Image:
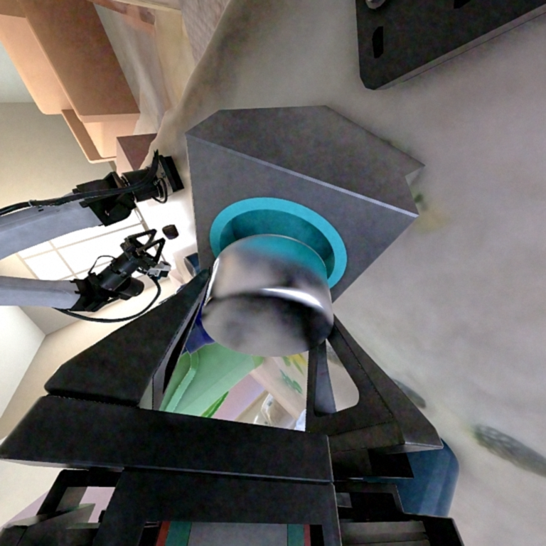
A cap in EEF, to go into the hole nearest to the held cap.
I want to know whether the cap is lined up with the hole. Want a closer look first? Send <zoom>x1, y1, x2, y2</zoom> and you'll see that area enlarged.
<zoom>140, 150, 370, 380</zoom>
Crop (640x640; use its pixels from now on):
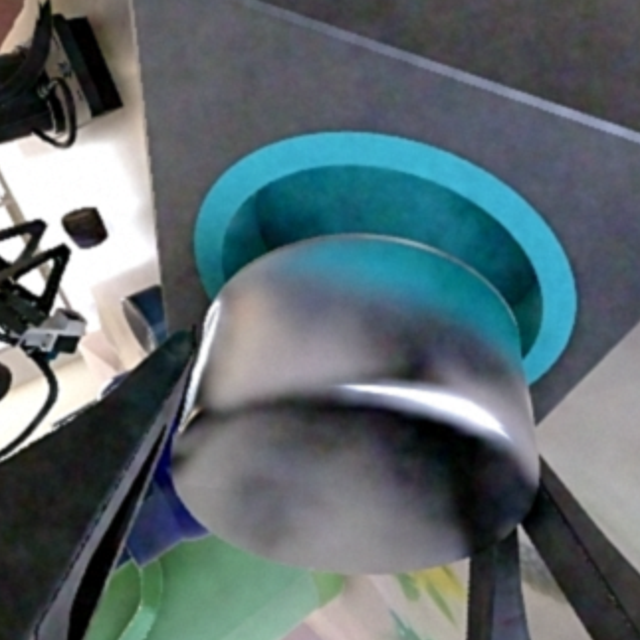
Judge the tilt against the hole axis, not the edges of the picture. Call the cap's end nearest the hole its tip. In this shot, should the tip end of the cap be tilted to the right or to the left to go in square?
It should be tilted to the right.
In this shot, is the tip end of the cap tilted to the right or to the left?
It's tilted to the left.
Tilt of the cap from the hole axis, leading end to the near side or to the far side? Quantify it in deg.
8.3° to the far side
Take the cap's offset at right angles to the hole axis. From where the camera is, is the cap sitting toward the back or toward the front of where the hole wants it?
back
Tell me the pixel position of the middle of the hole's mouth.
(375, 306)
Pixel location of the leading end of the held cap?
(361, 358)
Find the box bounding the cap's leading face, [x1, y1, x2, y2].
[208, 229, 517, 446]
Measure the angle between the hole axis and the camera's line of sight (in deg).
48.5
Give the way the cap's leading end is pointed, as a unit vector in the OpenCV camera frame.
[0.03, -0.70, 0.71]
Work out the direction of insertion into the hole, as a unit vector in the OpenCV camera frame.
[0.23, -0.76, 0.61]
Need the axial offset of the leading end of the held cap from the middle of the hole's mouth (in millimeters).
10
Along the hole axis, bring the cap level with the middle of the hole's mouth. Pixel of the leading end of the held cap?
(371, 328)
